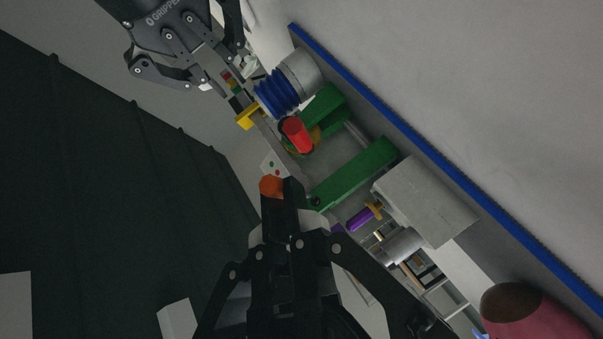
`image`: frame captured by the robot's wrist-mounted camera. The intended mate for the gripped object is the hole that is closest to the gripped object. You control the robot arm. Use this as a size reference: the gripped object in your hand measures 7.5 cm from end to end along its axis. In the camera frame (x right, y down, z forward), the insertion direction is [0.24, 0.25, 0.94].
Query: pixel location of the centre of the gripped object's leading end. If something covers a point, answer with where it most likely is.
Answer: x=309, y=195
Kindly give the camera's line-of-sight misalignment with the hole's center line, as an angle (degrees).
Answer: 11
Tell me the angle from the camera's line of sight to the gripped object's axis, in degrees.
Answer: 21
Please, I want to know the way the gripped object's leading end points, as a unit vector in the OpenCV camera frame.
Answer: [0.38, 0.20, 0.90]
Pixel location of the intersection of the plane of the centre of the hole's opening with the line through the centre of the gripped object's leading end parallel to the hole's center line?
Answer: x=313, y=197
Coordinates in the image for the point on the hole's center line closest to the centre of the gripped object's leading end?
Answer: x=312, y=199
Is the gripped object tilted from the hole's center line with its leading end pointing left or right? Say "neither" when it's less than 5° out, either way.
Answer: Right
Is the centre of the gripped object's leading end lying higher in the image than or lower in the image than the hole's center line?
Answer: Higher
